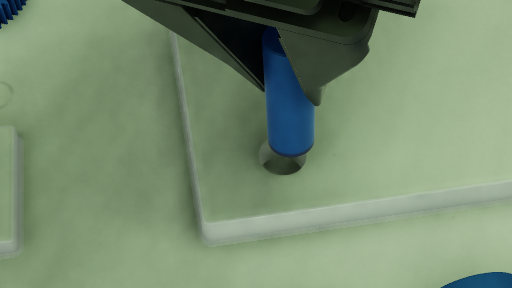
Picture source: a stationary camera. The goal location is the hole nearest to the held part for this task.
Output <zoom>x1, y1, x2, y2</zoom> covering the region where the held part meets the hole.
<zoom>200, 40, 370, 210</zoom>
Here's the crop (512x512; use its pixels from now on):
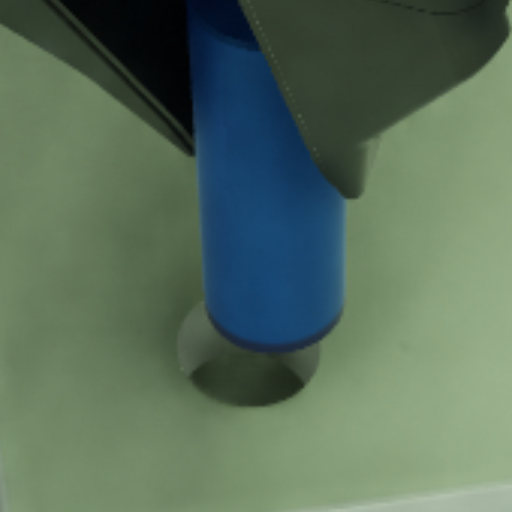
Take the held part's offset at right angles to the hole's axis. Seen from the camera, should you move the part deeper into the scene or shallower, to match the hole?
Deeper
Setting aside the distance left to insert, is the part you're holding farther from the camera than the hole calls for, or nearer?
Nearer
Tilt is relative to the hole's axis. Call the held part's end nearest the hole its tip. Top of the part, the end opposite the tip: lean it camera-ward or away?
Camera-ward
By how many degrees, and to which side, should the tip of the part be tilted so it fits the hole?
4.1° to the left
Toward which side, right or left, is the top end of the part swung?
left
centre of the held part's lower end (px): (274, 300)
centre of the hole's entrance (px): (248, 346)
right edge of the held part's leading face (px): (345, 302)
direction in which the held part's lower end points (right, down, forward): [0.06, 0.62, 0.78]
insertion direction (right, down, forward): [-0.01, 0.58, 0.82]
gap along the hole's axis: 12 mm
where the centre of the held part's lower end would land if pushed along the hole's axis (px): (270, 357)
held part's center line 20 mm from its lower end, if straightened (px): (283, 191)
